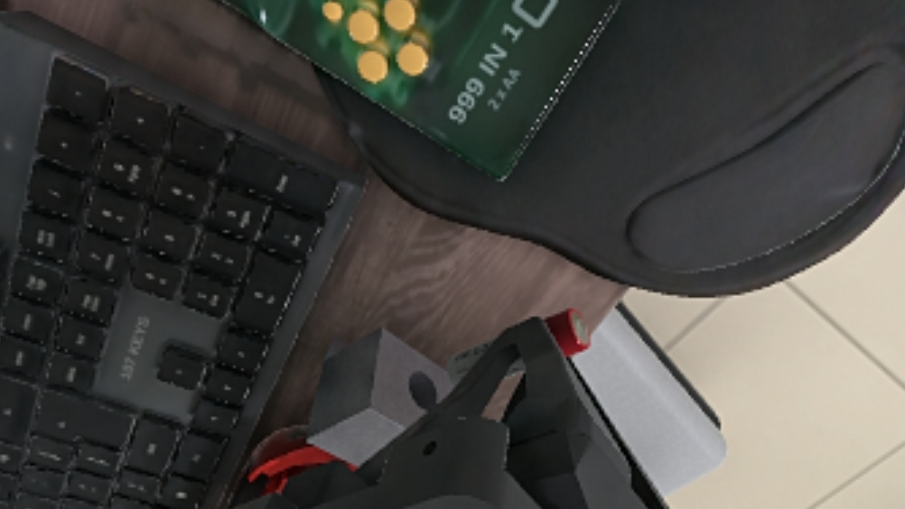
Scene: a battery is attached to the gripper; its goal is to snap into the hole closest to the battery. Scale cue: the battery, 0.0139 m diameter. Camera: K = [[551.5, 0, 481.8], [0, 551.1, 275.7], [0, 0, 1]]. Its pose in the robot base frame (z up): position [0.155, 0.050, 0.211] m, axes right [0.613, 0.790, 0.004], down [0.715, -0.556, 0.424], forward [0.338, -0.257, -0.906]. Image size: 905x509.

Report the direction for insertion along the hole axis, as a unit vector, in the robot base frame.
[0.00, -0.98, -0.21]
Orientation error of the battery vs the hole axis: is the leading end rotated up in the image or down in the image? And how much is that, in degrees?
Up, 5°
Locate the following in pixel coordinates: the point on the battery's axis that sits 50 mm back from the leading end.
(583, 326)
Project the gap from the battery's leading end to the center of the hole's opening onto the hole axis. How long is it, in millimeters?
23.1 mm
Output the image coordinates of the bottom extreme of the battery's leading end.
(466, 392)
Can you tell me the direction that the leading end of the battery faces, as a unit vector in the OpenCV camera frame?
[-0.81, 0.38, 0.46]
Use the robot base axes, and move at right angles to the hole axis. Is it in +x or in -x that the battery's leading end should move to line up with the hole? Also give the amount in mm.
+x, 3.9 mm
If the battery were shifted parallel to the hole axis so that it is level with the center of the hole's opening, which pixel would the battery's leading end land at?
(411, 397)
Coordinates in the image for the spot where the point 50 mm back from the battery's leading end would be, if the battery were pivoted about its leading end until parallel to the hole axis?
(578, 314)
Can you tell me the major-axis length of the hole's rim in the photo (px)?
42 px
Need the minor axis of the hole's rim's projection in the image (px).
25 px
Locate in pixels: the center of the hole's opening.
(423, 390)
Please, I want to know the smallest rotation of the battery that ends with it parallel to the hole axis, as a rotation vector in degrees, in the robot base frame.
[-3, -1, 4]
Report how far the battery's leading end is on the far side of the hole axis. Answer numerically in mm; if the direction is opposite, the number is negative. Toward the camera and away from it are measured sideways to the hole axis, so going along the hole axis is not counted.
-8.1
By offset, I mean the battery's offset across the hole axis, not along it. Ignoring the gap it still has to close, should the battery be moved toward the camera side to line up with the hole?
No
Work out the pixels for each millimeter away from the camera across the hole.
1.6
